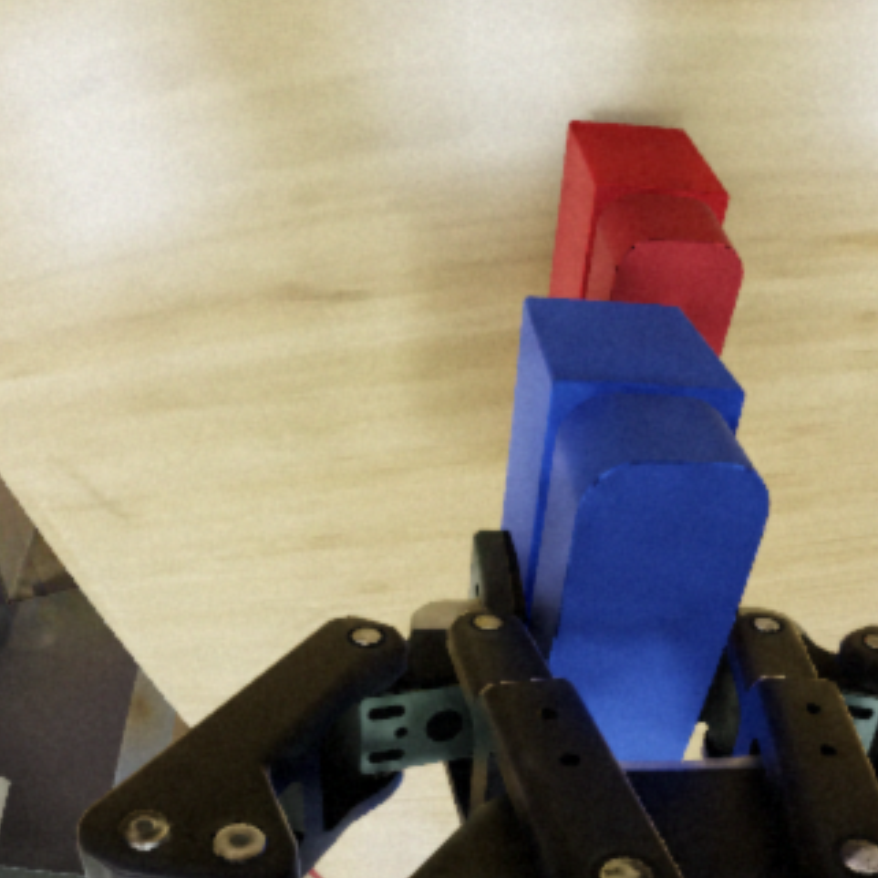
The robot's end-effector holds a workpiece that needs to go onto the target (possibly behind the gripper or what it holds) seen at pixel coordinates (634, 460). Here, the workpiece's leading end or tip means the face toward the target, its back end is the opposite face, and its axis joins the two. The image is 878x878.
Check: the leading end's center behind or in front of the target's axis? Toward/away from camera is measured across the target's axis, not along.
Behind
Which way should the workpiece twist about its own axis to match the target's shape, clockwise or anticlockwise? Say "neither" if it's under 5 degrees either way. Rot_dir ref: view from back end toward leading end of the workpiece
neither
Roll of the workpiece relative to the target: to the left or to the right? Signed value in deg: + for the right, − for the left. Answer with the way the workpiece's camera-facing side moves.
+1
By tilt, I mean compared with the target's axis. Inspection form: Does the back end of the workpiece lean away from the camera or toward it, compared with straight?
The back end leans 14° toward the camera.
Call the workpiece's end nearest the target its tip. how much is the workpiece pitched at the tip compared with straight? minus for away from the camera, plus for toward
-14°
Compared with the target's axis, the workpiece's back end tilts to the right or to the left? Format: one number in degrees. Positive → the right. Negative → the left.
+4
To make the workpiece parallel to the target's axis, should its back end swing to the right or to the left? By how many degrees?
Left, 4 degrees
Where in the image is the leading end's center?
[564, 565]
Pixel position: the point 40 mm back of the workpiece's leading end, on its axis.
[591, 693]
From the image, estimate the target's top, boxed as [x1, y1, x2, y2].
[545, 235, 754, 606]
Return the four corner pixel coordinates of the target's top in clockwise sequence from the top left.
[619, 235], [754, 245], [637, 605], [545, 606]
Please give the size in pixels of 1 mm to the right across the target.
4.0
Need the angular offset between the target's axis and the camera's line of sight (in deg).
47 degrees
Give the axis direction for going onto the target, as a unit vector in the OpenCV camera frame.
[0.01, -0.73, 0.68]
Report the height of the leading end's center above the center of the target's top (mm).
25.9 mm
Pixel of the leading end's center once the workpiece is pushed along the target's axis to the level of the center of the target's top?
[551, 483]
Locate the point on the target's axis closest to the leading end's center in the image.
[654, 542]
